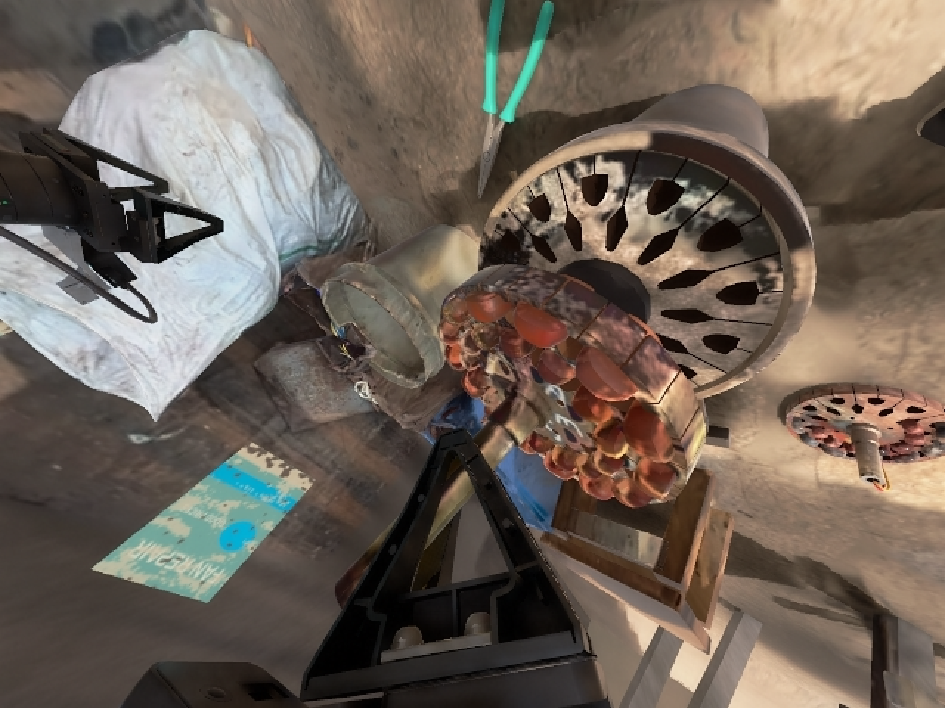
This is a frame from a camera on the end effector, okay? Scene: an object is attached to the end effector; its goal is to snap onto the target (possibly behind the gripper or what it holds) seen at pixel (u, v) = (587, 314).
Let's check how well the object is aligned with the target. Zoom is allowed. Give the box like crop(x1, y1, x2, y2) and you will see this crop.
crop(340, 120, 810, 590)
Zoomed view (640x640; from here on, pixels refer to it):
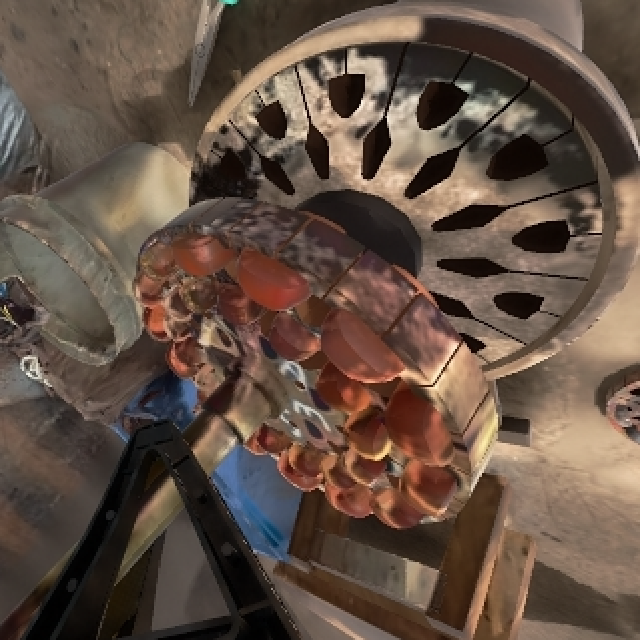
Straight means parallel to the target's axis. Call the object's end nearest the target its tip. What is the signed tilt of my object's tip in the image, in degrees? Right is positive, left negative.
9.1°
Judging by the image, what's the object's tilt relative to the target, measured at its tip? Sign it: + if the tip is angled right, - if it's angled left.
9.1°
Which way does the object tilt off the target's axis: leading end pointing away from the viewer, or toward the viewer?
Toward
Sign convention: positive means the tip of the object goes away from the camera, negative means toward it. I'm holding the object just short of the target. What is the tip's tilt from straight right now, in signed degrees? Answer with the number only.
-7.6
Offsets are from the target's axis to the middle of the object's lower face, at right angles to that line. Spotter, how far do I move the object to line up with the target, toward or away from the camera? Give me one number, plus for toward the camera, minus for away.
+10.8 mm
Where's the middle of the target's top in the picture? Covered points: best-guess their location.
(336, 265)
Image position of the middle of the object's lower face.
(294, 343)
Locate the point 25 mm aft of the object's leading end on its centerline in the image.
(255, 387)
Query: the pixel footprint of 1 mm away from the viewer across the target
1.9
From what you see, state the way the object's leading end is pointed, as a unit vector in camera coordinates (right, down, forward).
[0.69, -0.62, 0.36]
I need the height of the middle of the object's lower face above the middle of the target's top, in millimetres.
39.4 mm
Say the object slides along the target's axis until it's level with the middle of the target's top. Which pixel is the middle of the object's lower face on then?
(330, 284)
